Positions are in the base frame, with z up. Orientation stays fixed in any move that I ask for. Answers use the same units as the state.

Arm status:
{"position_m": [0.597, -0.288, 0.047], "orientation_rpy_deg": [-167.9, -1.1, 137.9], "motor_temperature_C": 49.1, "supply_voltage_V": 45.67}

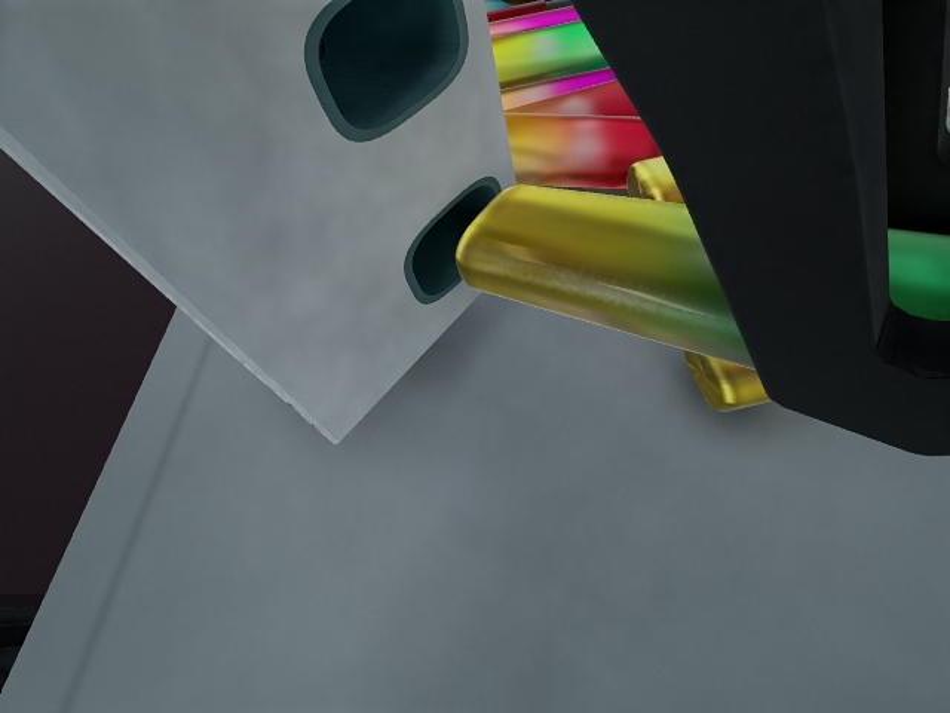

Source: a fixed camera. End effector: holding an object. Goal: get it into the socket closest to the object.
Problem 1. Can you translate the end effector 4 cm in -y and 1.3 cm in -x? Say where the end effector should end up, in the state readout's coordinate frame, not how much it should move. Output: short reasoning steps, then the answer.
Now at [0.597, -0.288, 0.047]
Move by [-0.013, -0.040, 0.000]
x: 0.597 - 0.013 = 0.584
y: -0.288 - 0.040 = -0.328
z: 0.047 + 0.000 = 0.047
Final answer: [0.584, -0.328, 0.047]
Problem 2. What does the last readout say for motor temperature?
49.1 C
